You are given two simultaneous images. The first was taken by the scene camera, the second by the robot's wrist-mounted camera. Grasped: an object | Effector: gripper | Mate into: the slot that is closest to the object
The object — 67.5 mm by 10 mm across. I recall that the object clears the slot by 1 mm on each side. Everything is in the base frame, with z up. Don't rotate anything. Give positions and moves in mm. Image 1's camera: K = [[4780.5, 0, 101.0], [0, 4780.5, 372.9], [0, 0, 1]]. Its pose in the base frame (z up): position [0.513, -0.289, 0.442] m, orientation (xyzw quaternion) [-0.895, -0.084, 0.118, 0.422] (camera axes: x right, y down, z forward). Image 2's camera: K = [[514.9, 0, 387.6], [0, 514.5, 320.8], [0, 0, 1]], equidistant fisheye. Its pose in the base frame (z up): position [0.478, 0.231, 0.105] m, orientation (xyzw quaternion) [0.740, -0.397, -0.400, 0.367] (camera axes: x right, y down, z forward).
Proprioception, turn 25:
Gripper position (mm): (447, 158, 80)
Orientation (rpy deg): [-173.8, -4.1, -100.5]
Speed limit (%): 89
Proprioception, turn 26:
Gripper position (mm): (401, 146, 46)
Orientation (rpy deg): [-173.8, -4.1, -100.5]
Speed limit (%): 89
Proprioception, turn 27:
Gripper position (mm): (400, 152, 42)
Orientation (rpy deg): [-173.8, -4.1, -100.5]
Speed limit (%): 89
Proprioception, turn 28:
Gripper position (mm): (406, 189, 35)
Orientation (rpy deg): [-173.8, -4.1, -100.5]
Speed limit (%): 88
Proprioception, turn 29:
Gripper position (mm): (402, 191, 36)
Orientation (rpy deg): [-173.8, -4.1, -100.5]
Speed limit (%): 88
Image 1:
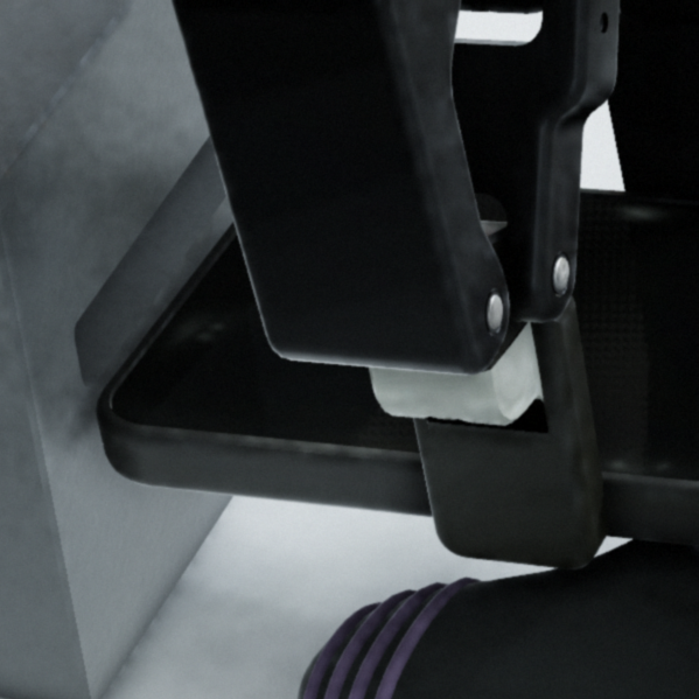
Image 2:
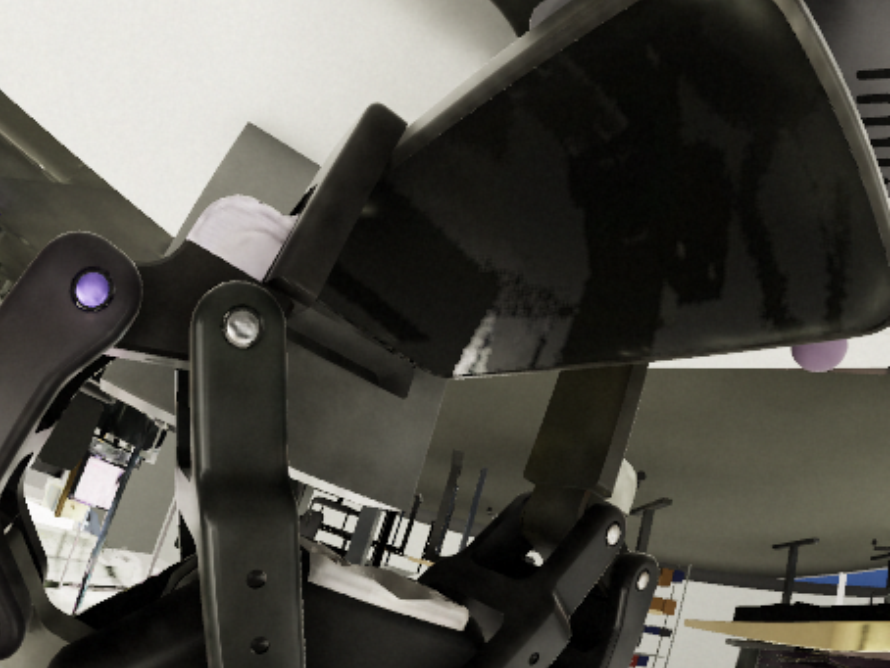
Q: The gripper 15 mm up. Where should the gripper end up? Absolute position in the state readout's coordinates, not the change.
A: (402, 191, 51)
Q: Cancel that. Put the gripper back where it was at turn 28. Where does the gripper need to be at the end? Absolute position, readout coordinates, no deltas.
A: (406, 189, 35)
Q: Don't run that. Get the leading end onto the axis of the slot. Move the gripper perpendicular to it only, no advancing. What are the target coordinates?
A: (404, 200, 47)
